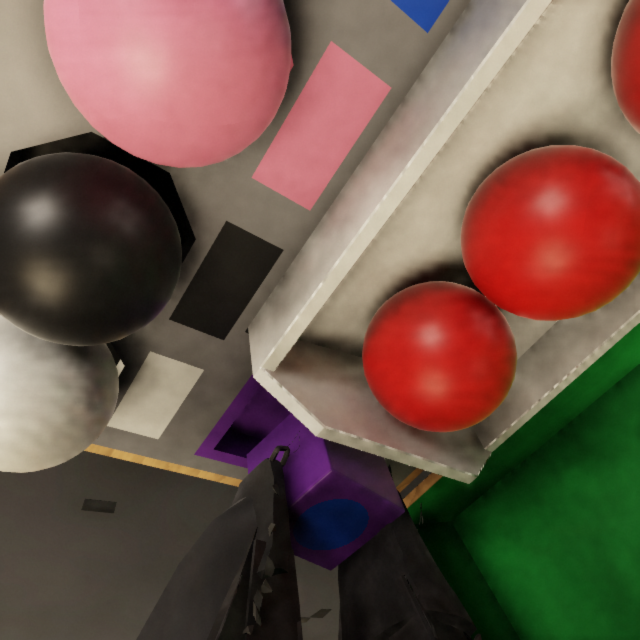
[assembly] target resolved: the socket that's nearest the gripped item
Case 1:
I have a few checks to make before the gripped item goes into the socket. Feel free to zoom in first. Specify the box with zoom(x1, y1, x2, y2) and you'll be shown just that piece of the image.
zoom(110, 280, 440, 610)
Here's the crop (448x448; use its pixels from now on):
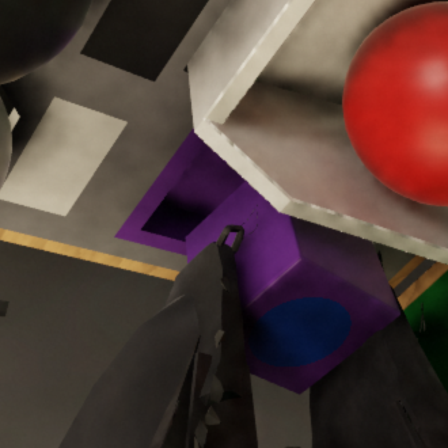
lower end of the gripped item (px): (273, 223)
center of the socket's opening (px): (233, 204)
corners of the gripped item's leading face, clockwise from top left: (182, 236), (272, 152), (361, 211), (275, 285)
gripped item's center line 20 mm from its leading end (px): (297, 321)
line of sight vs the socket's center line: 49°
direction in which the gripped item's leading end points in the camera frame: [-0.19, -0.50, 0.85]
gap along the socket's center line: 0.0081 m
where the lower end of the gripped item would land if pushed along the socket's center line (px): (266, 188)
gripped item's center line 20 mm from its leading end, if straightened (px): (296, 330)
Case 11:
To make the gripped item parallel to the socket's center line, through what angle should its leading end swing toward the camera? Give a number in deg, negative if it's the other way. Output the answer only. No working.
6
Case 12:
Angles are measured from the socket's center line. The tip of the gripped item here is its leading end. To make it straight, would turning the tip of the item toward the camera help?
Yes
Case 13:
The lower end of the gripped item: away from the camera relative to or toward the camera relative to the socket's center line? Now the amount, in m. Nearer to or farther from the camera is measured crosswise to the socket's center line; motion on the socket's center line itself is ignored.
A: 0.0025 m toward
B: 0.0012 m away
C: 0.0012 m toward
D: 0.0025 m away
A
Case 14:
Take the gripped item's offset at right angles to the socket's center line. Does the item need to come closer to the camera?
No.
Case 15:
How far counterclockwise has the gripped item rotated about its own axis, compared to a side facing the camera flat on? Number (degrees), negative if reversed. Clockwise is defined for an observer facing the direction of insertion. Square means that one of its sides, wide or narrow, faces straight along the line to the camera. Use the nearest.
36
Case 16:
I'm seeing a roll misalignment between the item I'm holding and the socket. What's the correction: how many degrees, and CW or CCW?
11° CCW
